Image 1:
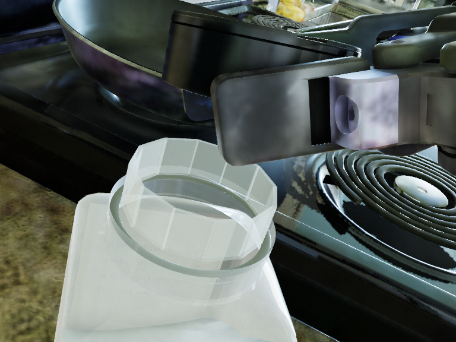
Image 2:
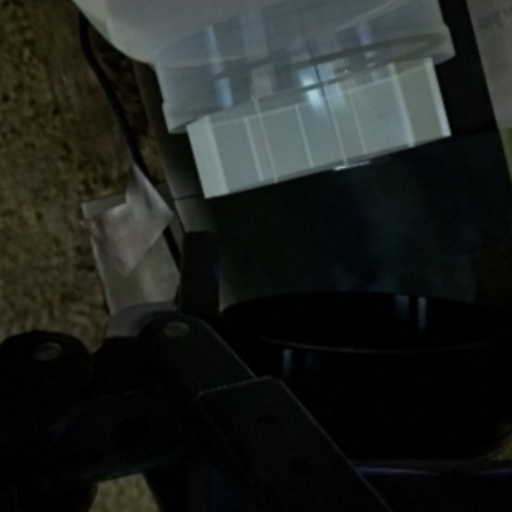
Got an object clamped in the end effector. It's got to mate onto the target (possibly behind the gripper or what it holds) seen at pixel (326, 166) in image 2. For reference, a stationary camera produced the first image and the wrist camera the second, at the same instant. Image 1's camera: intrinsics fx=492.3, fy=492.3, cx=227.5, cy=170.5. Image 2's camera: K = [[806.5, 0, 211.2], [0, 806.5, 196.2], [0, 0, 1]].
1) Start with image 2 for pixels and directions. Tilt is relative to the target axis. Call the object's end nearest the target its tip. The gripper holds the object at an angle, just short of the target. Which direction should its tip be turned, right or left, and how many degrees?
Left, 14.4 degrees
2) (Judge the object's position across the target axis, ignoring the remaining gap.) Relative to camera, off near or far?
Near
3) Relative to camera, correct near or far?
Far
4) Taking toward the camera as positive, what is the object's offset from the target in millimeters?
7.4 mm
